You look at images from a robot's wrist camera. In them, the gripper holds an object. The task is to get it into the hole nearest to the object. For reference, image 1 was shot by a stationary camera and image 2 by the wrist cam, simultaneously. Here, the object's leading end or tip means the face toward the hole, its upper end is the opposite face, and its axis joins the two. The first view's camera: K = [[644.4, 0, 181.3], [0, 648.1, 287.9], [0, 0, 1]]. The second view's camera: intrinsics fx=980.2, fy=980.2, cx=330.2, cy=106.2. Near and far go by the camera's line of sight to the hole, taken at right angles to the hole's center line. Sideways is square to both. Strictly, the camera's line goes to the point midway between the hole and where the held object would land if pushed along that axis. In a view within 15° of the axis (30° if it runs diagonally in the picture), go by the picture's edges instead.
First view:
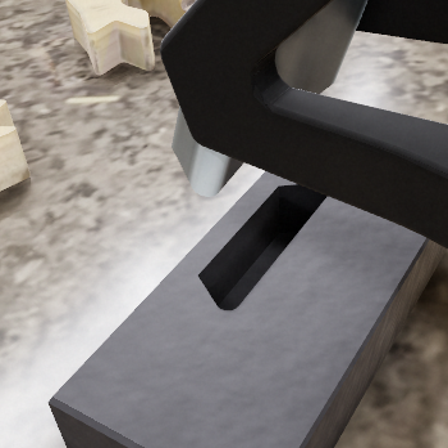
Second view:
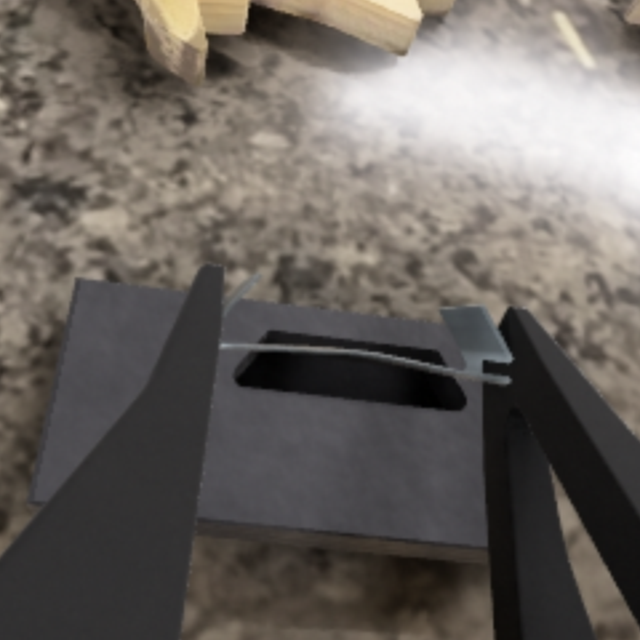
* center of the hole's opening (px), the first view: [264, 235]
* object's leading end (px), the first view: [254, 116]
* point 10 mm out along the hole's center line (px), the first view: [263, 197]
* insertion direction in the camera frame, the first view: [0.11, 0.72, 0.68]
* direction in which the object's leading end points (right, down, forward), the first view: [-0.17, 0.62, 0.77]
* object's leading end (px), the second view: [340, 327]
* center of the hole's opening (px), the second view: [352, 369]
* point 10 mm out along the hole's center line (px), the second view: [361, 354]
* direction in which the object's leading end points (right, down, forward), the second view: [-0.18, 0.22, 0.96]
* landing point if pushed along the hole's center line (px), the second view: [311, 381]
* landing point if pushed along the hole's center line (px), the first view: [260, 262]
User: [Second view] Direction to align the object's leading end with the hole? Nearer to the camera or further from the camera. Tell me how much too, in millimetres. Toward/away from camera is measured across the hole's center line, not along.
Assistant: 6.7 mm further
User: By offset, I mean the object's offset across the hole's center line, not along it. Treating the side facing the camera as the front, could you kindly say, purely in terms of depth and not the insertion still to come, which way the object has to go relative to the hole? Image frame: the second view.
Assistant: Toward the back
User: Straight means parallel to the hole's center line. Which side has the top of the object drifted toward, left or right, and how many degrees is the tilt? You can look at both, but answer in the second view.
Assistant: Right, 10°
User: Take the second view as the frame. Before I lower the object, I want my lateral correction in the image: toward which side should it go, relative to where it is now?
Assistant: The right.
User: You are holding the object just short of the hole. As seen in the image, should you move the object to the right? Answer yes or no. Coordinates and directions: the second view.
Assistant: Yes
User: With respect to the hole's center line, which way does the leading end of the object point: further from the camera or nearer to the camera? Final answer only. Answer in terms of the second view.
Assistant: further
